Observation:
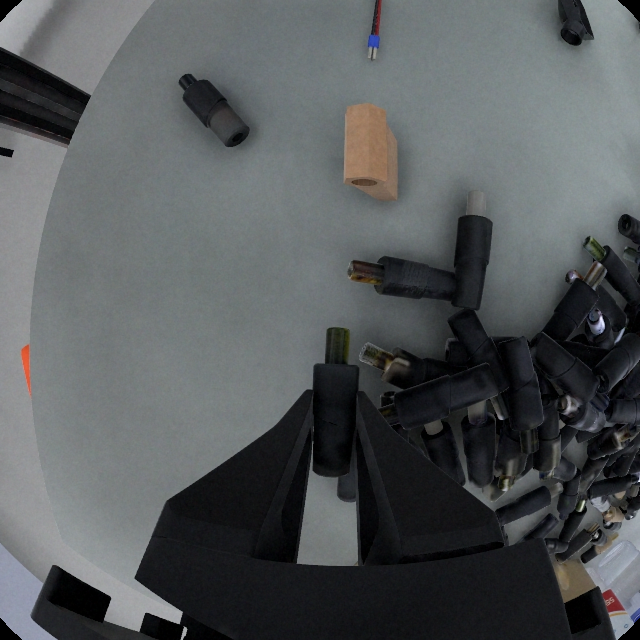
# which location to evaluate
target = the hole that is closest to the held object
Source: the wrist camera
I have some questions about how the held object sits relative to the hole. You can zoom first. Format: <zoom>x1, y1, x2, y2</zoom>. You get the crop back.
<zoom>120, 110, 460, 450</zoom>
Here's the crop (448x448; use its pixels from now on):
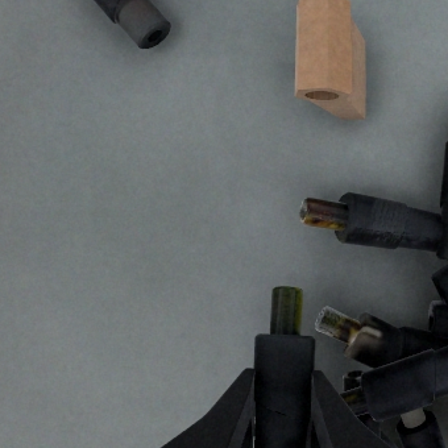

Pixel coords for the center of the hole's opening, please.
x=322, y=95

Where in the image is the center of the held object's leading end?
x=287, y=288

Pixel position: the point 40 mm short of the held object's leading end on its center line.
x=281, y=423

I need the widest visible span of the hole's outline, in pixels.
34 px

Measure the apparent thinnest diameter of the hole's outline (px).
9 px

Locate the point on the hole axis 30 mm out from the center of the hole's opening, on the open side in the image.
x=318, y=197

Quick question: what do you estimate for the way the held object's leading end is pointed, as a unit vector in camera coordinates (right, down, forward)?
[0.05, -0.99, 0.16]

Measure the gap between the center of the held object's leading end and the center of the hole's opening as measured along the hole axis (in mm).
57.0 mm

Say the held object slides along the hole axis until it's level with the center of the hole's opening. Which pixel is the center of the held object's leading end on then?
x=294, y=95

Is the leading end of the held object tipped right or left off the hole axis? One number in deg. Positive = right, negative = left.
-1

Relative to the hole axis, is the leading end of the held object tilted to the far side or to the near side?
Far side

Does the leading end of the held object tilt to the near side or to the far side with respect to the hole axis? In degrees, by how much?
Far side, 20 deg
